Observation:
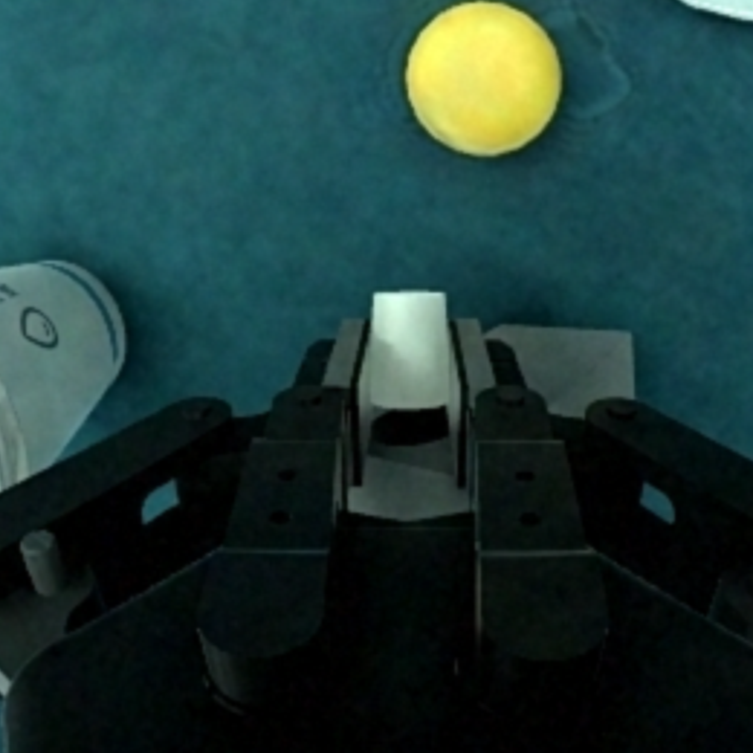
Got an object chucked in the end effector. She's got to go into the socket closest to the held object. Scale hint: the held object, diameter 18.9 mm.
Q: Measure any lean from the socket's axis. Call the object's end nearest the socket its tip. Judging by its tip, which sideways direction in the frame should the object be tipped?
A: Right
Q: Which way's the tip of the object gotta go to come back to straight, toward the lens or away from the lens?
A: Away
